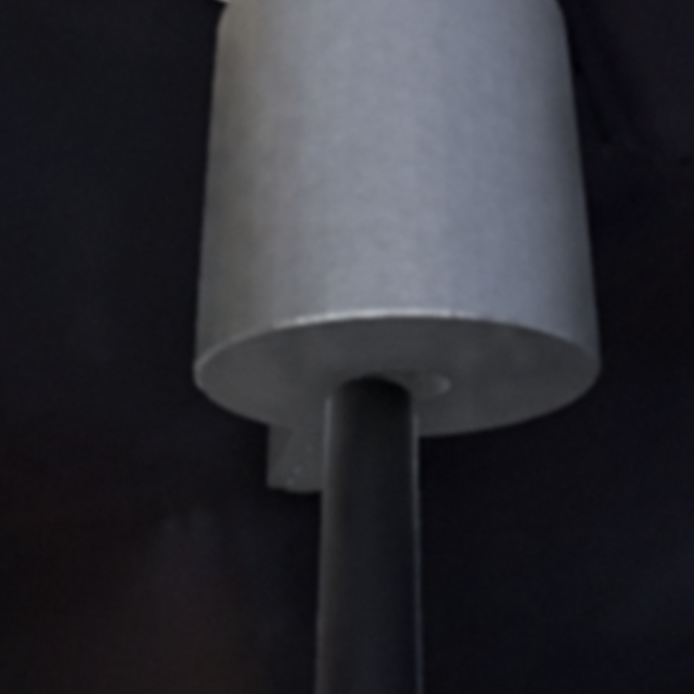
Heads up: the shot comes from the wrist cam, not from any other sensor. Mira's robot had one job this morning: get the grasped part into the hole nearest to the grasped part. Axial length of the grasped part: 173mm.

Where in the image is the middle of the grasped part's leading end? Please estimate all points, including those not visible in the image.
(371, 403)
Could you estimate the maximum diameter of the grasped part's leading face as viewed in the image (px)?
88 px
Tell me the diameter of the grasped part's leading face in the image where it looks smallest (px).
50 px
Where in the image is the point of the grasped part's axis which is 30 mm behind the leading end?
(368, 596)
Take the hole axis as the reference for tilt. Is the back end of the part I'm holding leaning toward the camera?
Yes.
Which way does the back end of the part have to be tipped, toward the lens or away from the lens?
Away from the lens
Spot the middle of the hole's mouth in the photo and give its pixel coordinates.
(397, 386)
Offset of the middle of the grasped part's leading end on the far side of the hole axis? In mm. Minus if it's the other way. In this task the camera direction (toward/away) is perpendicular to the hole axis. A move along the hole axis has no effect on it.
+0.2
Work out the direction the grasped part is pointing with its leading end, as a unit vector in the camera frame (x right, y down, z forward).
[0.00, -0.68, 0.73]
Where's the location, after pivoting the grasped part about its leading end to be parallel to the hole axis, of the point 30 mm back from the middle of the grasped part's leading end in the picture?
(373, 617)
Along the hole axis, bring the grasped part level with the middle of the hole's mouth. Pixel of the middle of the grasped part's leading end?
(371, 387)
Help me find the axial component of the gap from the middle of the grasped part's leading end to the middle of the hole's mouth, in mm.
2.4 mm
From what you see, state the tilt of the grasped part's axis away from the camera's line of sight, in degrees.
54.3 degrees
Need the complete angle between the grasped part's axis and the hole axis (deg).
19.3 degrees
